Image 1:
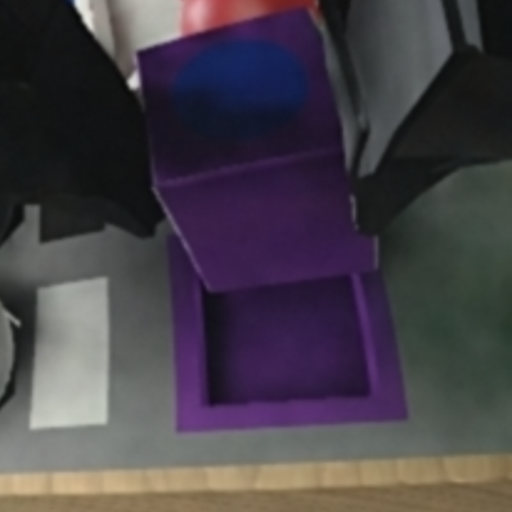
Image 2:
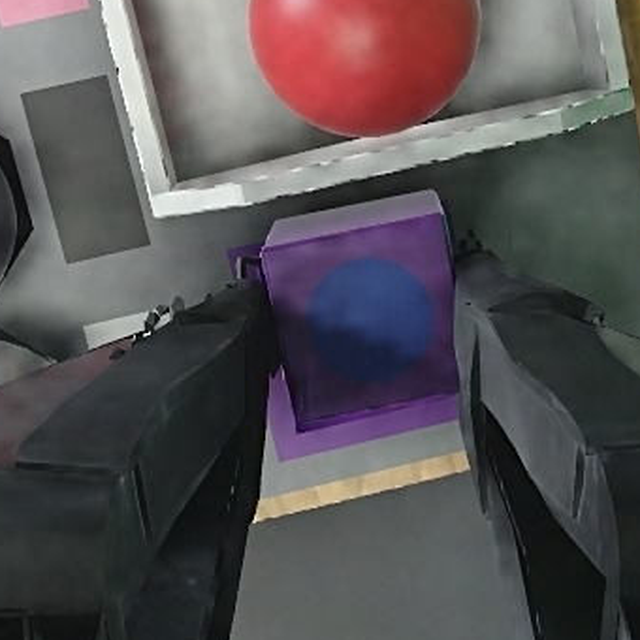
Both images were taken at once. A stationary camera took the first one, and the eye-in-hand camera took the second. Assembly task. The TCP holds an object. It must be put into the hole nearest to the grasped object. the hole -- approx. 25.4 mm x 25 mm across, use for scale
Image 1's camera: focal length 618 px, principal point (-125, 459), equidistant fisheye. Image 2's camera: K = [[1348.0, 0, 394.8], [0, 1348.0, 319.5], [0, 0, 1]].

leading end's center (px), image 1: (280, 209)
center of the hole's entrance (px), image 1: (280, 314)
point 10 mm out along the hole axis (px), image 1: (276, 275)
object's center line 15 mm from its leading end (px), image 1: (254, 131)
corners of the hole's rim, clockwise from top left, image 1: (189, 249), (351, 232), (380, 397), (197, 405)
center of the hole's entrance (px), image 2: (361, 332)
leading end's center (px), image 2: (369, 284)
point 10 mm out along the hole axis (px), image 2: (367, 346)
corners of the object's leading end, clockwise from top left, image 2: (271, 220), (435, 187), (465, 346), (306, 377)
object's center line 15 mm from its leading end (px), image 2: (370, 308)
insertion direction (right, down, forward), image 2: [-0.10, -0.18, 0.98]
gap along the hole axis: 11.7 mm
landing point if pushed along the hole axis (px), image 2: (363, 271)
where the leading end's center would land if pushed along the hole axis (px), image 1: (286, 260)
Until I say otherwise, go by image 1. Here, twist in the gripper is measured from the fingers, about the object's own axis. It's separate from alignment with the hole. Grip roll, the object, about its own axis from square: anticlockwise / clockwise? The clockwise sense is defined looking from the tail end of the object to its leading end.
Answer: anticlockwise
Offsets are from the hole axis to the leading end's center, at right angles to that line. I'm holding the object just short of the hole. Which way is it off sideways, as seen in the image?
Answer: Right.
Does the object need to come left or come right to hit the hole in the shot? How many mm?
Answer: Left, 1.8 mm
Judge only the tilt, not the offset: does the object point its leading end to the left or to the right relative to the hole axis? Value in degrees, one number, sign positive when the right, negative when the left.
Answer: +4.8
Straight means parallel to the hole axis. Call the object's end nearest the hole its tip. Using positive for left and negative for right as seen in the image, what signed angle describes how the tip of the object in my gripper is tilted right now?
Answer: -4.8°
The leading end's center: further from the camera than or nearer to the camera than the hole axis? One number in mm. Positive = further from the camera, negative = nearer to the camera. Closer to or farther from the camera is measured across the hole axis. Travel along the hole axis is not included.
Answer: +8.7
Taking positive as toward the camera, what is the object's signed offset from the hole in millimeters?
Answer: -8.7 mm
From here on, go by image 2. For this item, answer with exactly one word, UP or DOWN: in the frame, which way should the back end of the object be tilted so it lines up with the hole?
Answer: UP
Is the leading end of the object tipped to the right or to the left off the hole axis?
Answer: right
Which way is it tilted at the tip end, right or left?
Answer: right
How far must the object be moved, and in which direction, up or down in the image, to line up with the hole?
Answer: 8.9 mm down
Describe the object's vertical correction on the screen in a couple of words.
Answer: Move it down
